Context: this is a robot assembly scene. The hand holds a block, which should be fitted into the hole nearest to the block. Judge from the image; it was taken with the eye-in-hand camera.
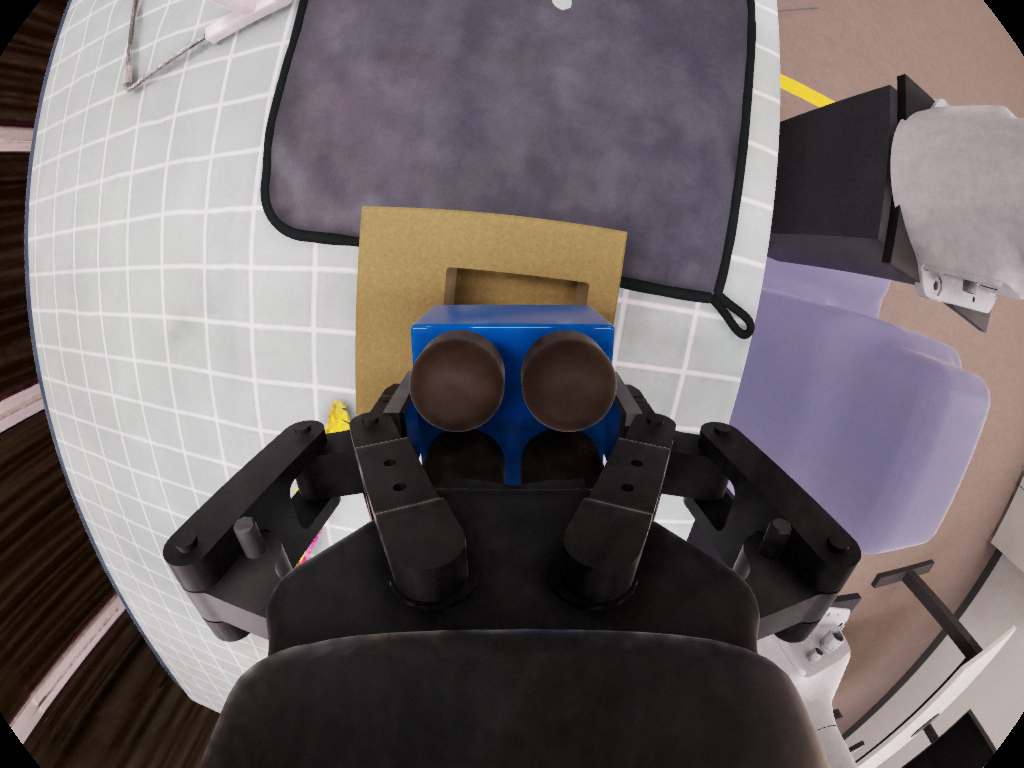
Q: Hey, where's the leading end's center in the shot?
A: (511, 380)
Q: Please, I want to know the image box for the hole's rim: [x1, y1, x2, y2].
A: [437, 266, 589, 415]
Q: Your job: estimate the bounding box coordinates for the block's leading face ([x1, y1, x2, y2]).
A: [432, 305, 591, 447]
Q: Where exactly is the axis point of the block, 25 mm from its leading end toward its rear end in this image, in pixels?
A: (512, 404)
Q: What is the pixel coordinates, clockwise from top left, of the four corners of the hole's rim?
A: (446, 266), (589, 283), (568, 415), (437, 401)
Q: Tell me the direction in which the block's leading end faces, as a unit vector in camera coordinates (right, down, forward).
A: [-0.01, -0.34, 0.94]
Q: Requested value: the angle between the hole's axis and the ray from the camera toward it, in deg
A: 13
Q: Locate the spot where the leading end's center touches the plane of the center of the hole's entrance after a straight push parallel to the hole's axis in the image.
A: (512, 362)
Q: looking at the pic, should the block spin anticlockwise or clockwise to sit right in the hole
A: clockwise
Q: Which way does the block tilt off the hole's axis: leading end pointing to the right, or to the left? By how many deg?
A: 1° left
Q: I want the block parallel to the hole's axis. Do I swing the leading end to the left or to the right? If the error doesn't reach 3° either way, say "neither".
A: neither
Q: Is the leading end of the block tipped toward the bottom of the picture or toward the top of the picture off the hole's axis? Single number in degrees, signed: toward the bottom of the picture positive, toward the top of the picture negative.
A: -1
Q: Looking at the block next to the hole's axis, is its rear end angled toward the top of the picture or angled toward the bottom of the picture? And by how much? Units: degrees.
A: 1° down
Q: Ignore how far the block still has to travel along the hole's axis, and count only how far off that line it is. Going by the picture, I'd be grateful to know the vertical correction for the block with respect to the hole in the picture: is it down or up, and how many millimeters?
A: Up, 8.9 mm
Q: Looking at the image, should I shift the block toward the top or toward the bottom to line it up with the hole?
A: Shift it toward the top of the image.
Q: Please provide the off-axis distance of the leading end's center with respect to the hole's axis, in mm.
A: 9.0
